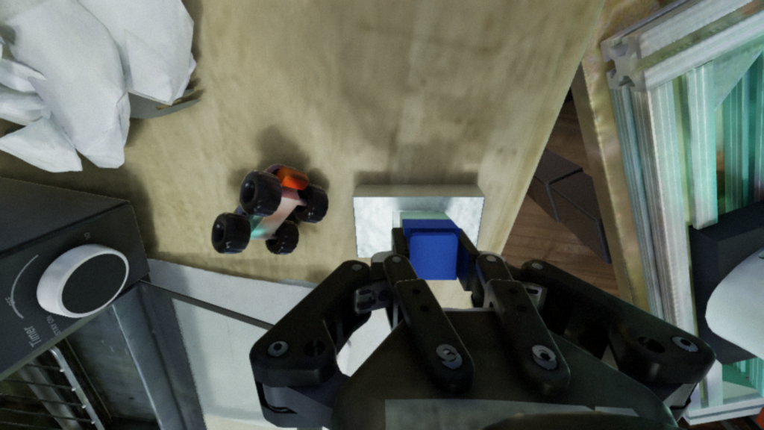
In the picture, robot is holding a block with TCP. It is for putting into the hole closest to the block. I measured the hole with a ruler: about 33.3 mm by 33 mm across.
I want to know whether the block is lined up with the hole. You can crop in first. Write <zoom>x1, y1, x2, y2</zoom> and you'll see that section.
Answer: <zoom>330, 190, 460, 320</zoom>
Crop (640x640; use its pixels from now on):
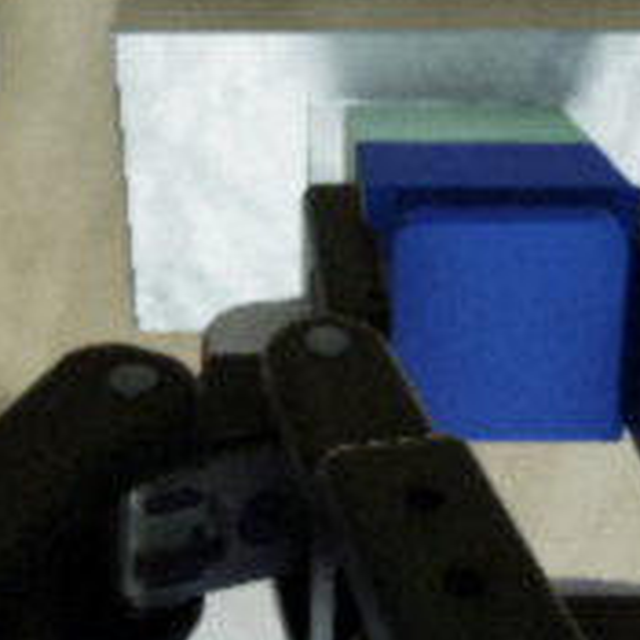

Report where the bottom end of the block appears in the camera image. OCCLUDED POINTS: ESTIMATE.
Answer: [449, 210]

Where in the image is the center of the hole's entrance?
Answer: [415, 197]

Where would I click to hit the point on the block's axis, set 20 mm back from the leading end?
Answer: [472, 256]

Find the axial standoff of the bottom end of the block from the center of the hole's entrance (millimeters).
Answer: 7.5

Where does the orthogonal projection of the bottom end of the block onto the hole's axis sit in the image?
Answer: [418, 223]

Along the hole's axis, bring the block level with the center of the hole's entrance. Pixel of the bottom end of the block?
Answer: [445, 184]

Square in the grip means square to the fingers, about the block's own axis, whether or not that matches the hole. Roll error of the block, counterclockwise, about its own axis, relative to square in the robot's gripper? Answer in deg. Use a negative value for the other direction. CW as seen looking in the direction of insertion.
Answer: 0

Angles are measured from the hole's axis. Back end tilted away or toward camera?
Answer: toward

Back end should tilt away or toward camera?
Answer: away

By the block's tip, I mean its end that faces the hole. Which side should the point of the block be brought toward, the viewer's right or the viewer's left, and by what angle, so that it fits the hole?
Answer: The viewer's right, 6°

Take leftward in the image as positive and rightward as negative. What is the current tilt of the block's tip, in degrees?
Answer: 6°

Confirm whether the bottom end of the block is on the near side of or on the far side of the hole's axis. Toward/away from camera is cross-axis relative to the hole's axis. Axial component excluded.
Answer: Near side
